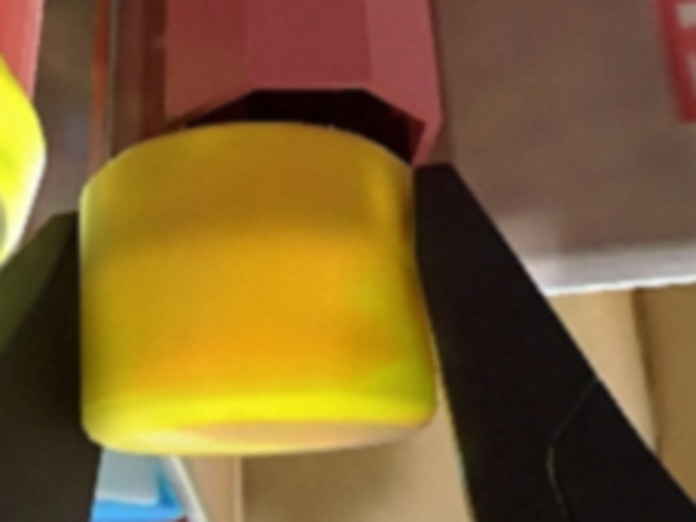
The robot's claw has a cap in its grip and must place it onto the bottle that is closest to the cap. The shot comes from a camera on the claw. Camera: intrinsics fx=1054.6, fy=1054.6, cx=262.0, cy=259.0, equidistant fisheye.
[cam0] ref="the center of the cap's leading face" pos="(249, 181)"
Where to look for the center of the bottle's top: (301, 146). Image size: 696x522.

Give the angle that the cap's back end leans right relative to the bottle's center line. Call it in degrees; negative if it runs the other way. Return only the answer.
1
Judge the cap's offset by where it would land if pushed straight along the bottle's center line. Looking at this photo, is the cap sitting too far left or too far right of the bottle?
It's sitting too far left.
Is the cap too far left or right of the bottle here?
left
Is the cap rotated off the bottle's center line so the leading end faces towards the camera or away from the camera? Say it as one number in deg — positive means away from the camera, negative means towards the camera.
-3
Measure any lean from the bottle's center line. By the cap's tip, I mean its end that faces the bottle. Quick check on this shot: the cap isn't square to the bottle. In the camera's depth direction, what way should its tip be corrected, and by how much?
Away from the camera, 3°
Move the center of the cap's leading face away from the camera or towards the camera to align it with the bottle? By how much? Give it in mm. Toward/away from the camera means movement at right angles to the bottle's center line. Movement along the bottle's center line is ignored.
2.7 mm towards
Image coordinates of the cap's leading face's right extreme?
(410, 173)
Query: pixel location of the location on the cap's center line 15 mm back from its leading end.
(255, 324)
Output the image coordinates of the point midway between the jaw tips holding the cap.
(269, 205)
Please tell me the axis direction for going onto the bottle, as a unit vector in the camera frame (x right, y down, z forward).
[-0.03, -0.94, 0.34]
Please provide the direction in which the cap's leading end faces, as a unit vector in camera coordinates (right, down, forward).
[-0.05, -0.96, 0.28]
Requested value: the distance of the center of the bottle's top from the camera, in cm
10.6 cm
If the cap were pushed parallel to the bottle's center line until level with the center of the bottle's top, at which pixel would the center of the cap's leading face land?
(248, 159)
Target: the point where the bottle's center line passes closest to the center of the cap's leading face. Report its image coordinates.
(302, 168)
